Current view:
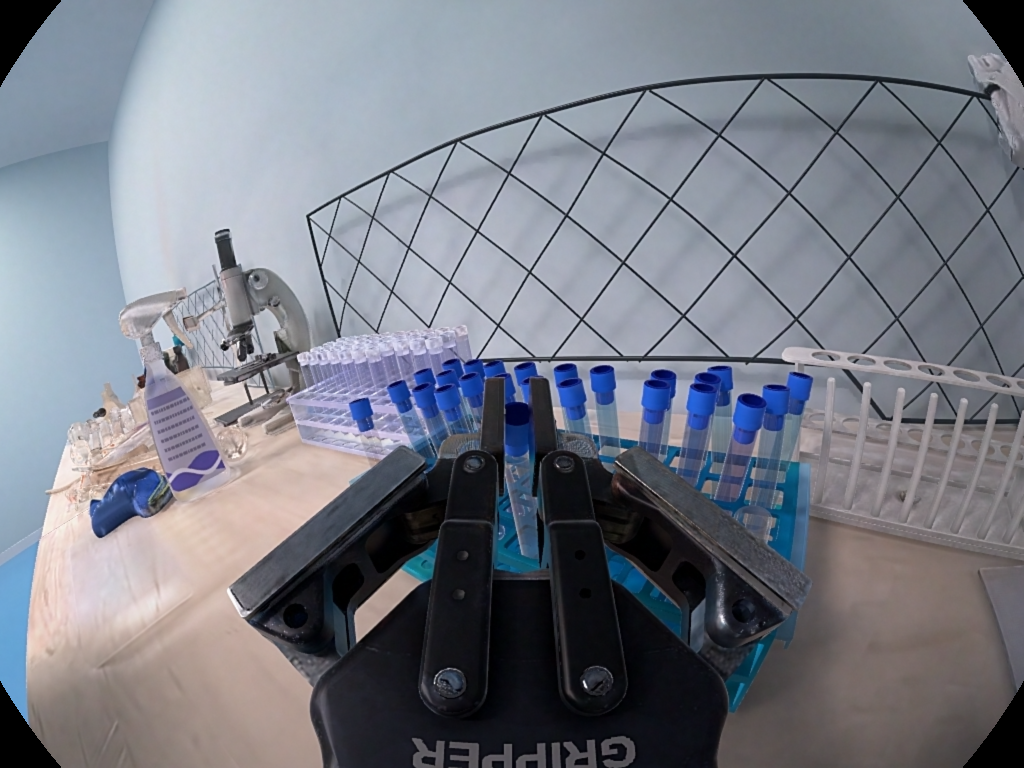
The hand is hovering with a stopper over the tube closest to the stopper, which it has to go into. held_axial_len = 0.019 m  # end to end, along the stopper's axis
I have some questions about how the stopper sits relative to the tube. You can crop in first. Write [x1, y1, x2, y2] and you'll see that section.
[450, 380, 550, 480]
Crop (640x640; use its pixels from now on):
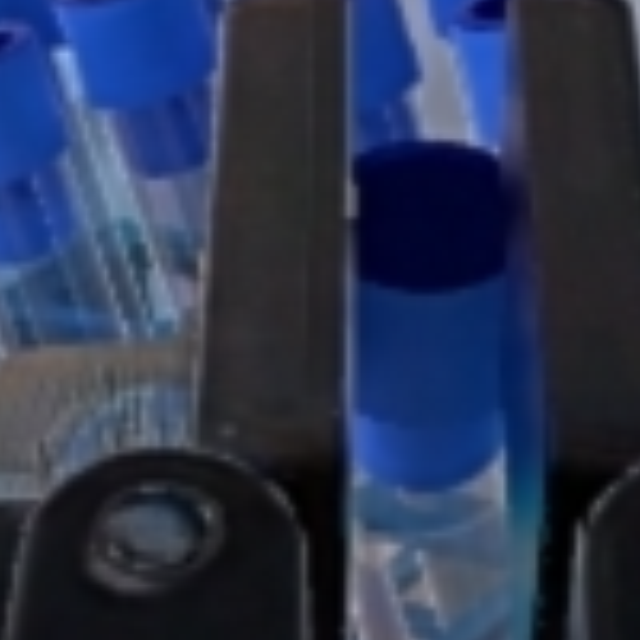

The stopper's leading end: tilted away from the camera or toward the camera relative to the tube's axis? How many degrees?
away, 20°

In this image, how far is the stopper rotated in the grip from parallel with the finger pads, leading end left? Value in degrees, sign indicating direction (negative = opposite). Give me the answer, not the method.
-1

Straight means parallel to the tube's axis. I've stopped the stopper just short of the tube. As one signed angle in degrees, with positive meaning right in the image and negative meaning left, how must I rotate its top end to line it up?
-7°

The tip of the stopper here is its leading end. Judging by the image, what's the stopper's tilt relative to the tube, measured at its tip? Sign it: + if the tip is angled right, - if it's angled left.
-7°
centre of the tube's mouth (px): (426, 493)
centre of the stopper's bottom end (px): (424, 440)
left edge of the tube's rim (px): (346, 508)
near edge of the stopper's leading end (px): (431, 501)
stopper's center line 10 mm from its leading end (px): (424, 324)
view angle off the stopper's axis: 43°
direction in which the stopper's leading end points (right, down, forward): [0.00, 0.79, 0.61]
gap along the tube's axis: 3.9 mm
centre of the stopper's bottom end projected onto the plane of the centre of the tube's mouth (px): (434, 495)
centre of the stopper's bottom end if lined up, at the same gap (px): (415, 439)
